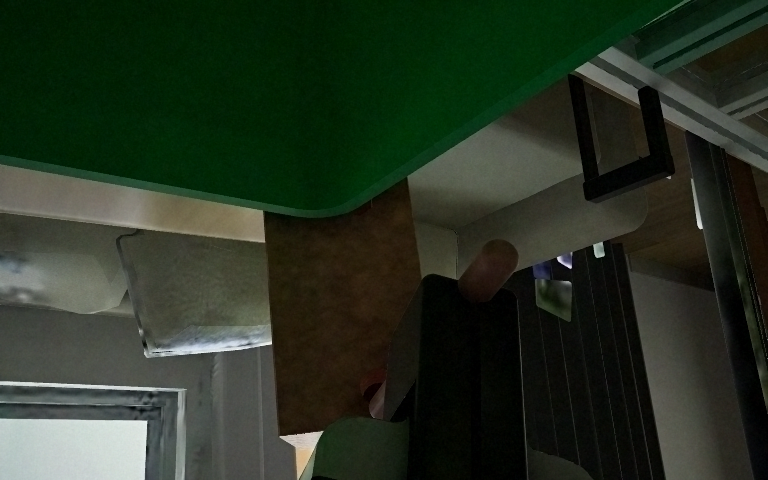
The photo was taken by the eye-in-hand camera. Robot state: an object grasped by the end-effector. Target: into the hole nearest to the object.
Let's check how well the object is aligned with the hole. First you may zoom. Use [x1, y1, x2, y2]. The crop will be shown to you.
[310, 310, 480, 480]
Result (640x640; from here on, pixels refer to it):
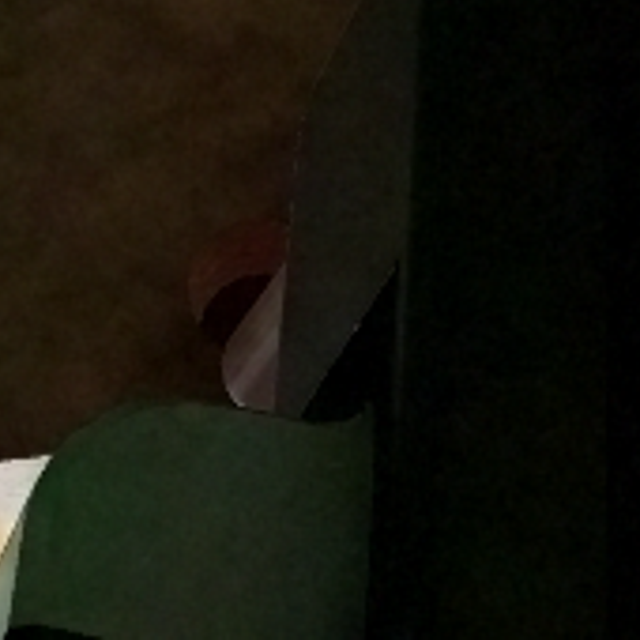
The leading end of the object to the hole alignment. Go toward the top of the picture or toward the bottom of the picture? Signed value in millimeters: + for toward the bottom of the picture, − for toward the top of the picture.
-5.5
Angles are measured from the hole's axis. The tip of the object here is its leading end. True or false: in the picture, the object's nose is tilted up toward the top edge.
False
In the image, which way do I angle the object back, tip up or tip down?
Tip up
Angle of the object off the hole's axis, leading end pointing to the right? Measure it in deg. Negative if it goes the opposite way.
-16.2
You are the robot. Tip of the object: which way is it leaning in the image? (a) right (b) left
b
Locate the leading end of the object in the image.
[263, 379]
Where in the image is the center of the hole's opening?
[259, 288]
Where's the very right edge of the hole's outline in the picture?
[330, 288]
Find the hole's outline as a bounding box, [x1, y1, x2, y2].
[188, 217, 330, 360]
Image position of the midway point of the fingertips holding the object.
[527, 17]
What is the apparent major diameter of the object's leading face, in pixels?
102 px
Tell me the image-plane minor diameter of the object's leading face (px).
90 px
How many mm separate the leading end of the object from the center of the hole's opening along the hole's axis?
Can't tell exactly from nearly end-on: about 0 to 15 mm. A side view would help.
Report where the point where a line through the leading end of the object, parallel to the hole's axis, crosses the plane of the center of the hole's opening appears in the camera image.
[263, 382]
